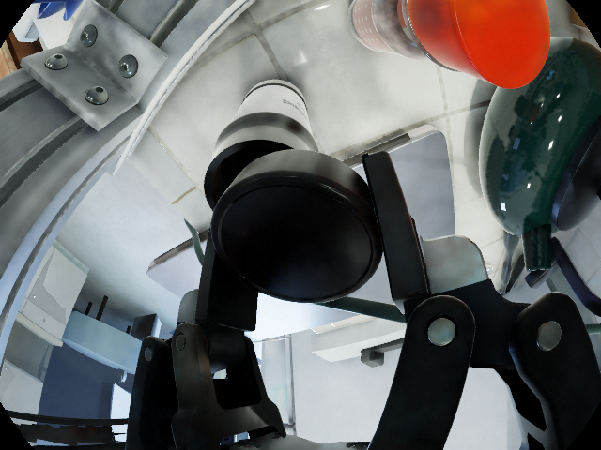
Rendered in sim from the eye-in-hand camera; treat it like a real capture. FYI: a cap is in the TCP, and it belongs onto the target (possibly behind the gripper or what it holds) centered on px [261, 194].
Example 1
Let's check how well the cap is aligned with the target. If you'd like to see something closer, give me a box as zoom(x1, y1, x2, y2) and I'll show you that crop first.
zoom(110, 90, 430, 410)
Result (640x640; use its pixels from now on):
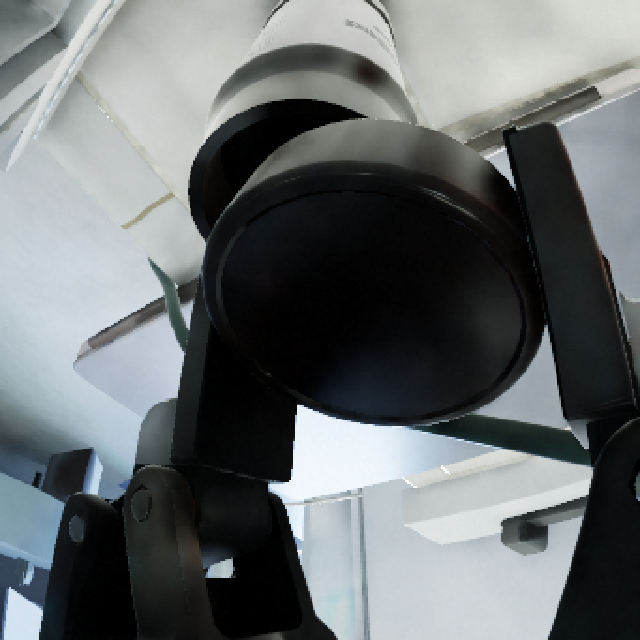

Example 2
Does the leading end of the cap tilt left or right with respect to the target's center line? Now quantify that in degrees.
right, 11 degrees

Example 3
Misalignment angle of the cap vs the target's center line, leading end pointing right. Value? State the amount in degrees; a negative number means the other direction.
+11

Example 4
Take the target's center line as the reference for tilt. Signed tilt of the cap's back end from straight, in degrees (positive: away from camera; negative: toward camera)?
-4°

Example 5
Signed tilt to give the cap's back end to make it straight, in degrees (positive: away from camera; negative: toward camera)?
+4°

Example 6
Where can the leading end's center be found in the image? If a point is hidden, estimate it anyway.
(381, 263)

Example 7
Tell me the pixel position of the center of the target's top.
(302, 208)

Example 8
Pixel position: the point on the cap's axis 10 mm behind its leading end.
(369, 309)

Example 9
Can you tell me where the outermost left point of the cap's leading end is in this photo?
(237, 240)

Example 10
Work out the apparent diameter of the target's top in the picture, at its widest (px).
234 px

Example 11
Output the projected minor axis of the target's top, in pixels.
190 px

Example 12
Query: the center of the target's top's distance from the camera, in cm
8.2 cm

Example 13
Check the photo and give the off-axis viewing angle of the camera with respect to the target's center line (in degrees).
37 degrees

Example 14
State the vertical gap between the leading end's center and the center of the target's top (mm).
14 mm

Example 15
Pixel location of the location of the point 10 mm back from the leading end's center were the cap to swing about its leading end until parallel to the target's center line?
(384, 315)

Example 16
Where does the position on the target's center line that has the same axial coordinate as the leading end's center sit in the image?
(294, 264)

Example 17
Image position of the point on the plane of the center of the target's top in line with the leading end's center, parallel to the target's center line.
(378, 207)

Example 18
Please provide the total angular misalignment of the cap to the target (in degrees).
12 degrees
